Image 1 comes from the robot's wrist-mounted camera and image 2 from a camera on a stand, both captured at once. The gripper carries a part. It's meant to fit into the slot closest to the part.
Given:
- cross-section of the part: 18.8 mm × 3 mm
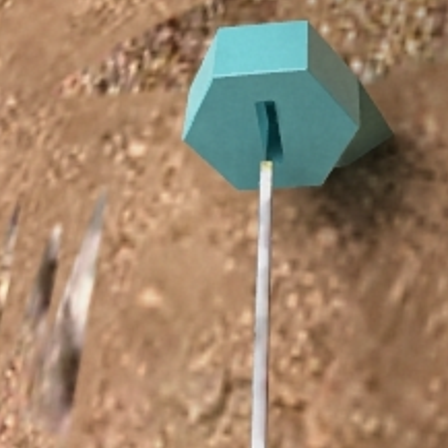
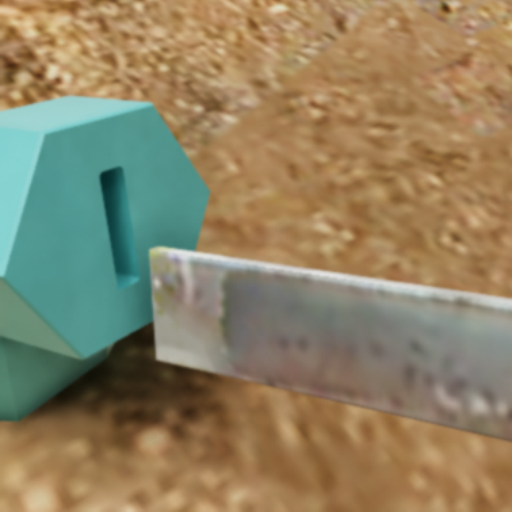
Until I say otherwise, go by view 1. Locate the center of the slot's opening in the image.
[270, 133]
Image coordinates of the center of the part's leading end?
[266, 189]
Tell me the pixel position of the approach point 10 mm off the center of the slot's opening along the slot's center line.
[268, 159]
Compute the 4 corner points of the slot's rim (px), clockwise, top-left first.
[254, 101], [274, 100], [284, 163], [265, 164]
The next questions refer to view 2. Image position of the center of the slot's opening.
[120, 228]
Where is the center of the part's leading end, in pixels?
[157, 303]
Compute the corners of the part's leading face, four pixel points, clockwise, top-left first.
[147, 249], [161, 245], [168, 355], [154, 361]
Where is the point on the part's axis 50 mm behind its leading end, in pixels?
[429, 354]
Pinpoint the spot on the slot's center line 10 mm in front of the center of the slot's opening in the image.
[164, 236]
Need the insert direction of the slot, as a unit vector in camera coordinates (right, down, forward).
[-0.88, -0.11, 0.46]
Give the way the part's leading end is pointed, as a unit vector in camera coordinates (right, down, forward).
[-0.89, -0.08, 0.45]
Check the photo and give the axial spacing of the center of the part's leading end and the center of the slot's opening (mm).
8.5 mm
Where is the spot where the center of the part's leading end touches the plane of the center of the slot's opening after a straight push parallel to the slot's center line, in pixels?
[121, 294]
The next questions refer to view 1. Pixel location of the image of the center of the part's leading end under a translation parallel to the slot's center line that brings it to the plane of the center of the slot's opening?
[268, 167]
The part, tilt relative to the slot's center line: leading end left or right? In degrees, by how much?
Left, 1 degree
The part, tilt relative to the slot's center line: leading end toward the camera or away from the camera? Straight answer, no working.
Away
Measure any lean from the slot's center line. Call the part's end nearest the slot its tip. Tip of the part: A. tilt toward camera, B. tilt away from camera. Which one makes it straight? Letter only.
A
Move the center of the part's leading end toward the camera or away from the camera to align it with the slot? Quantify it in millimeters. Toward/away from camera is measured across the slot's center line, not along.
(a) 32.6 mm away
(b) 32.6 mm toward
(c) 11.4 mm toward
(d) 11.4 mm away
c
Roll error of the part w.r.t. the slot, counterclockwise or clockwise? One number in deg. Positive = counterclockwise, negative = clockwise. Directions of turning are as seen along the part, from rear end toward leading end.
-7
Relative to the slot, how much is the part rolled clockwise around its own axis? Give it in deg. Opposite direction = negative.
7
